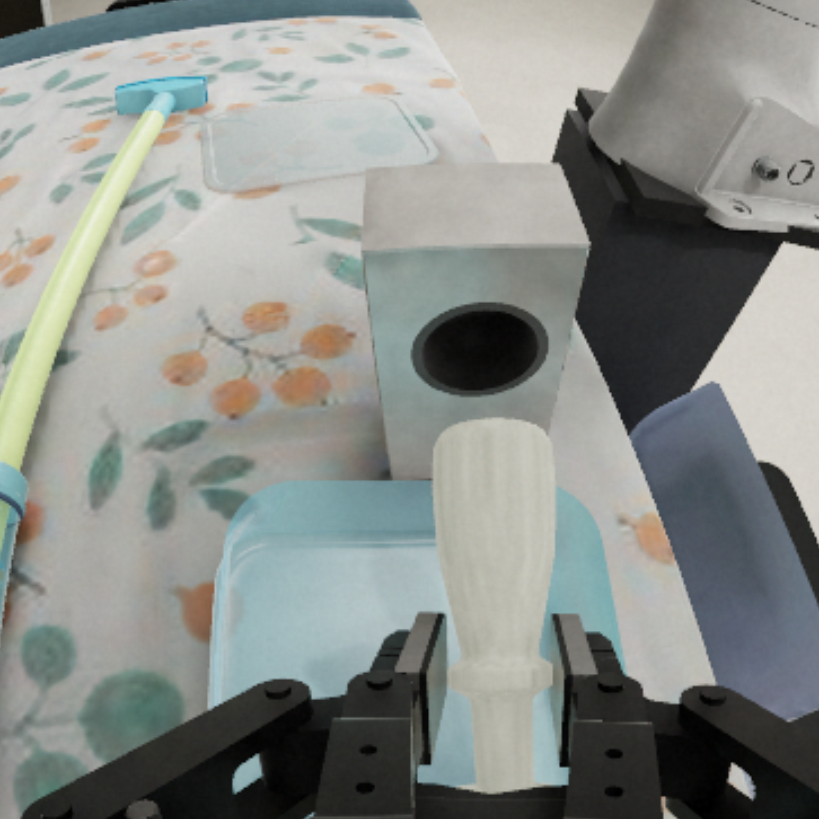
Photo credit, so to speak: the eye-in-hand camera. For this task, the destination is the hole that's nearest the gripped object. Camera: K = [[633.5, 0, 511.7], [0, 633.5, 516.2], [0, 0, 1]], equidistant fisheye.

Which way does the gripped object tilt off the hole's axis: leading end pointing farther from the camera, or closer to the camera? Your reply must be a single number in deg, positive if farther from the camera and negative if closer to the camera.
-17

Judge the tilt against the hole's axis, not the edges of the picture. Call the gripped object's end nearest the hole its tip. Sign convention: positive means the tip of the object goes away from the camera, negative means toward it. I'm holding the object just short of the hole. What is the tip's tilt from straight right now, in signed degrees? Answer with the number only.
-17

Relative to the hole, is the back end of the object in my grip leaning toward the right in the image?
No

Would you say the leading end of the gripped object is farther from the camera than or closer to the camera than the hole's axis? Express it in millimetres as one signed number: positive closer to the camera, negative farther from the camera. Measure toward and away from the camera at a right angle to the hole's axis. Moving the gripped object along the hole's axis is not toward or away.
-0.3
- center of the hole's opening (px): [480, 353]
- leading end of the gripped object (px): [492, 434]
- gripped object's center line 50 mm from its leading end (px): [499, 631]
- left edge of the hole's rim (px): [422, 362]
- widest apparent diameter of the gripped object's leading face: 108 px
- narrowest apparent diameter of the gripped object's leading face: 34 px
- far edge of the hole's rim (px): [485, 389]
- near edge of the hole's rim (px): [474, 311]
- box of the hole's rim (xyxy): [421, 310, 538, 390]
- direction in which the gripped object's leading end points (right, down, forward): [-0.04, -0.98, 0.18]
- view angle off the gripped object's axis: 72°
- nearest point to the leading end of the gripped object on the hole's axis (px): [492, 433]
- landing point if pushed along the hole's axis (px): [480, 353]
